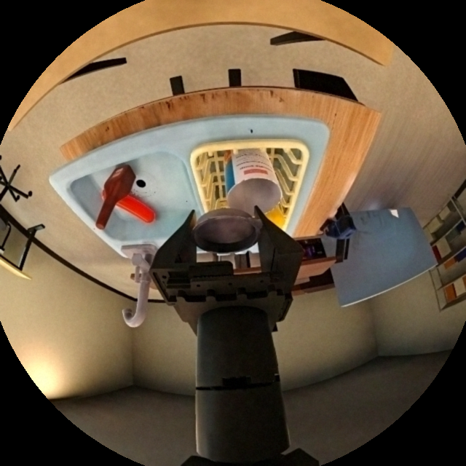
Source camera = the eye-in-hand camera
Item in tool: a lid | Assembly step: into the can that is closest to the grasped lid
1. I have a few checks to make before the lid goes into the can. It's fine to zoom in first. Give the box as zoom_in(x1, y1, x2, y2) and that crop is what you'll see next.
zoom_in(140, 100, 310, 270)
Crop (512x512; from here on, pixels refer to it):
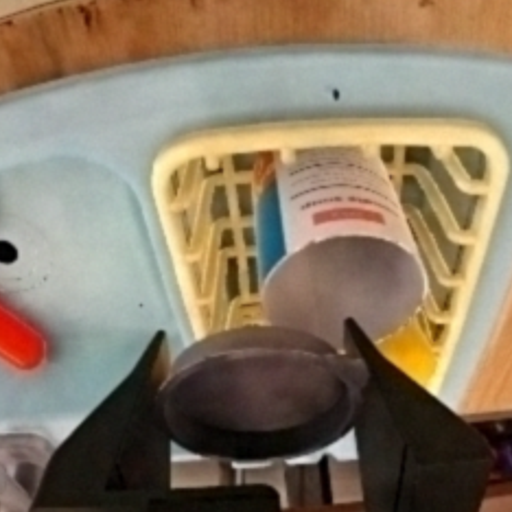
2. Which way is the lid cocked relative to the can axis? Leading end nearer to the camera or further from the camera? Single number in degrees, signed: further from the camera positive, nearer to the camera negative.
0
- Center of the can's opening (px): [344, 298]
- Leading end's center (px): [257, 385]
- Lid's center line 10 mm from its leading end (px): [259, 411]
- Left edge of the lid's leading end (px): [171, 396]
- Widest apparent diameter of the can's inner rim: 163 px
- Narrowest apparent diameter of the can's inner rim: 112 px
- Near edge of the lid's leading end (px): [242, 326]
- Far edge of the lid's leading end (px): [269, 429]
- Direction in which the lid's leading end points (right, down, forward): [-0.06, -0.83, 0.55]
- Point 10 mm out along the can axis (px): [349, 318]
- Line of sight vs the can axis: 47°
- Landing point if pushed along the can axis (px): [254, 310]
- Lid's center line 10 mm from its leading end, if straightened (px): [259, 411]
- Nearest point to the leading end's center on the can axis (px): [359, 372]
